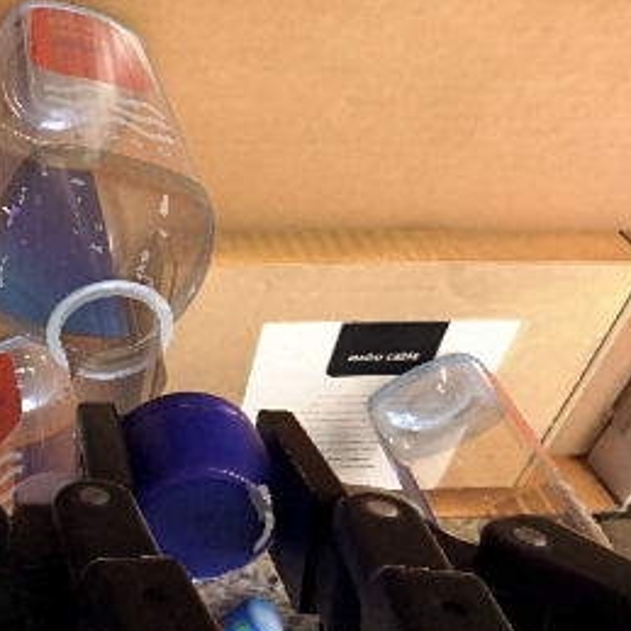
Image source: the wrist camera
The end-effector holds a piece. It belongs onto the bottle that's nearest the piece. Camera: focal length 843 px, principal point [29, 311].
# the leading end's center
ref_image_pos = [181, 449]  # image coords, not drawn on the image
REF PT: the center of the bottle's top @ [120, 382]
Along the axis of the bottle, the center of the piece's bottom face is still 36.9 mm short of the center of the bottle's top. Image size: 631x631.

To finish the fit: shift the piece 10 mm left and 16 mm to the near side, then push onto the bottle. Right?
Not yet. That move goes the wrong way. Swing the piece's back end 8.9 degrees to the far side, pivoting on its leading end. Shift the piece 10 mm left and 16 mm to the far side. Then slide it straight on.
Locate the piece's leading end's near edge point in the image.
[169, 390]
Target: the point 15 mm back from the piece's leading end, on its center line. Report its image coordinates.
[194, 503]
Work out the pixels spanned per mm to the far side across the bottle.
2.9
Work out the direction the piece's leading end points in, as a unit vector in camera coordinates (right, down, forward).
[0.00, -0.52, 0.85]
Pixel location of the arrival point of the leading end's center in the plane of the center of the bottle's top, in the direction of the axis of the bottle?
[150, 327]
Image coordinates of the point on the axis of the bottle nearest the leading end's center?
[144, 506]
